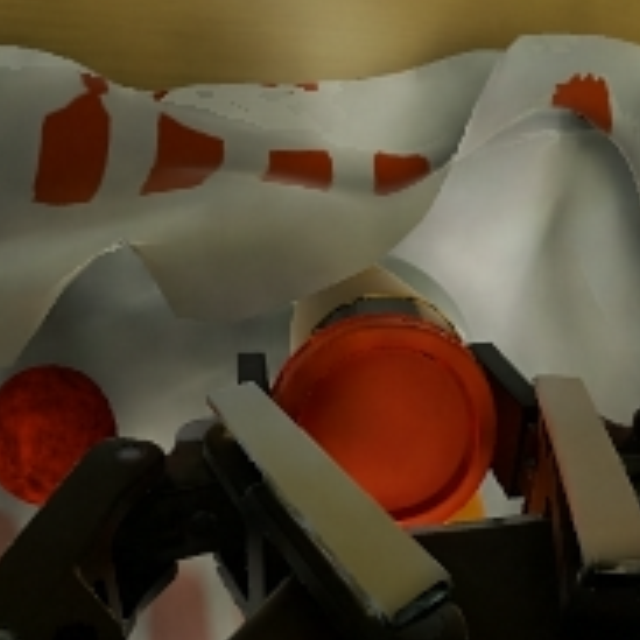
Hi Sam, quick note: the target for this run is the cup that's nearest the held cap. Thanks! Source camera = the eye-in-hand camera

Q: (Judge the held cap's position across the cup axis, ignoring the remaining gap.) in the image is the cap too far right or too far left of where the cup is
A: too far left
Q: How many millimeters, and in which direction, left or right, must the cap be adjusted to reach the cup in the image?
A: 6.5 mm, right
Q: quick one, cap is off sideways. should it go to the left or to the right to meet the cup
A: to the right
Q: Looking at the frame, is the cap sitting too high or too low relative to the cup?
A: Too low
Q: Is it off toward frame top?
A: No
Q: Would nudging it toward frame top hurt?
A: No
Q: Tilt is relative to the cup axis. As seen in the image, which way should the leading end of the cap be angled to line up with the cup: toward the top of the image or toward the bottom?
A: top
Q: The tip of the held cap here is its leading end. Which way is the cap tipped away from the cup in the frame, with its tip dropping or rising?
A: dropping
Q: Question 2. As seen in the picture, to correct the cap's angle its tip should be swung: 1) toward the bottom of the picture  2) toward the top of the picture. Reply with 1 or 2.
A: 2
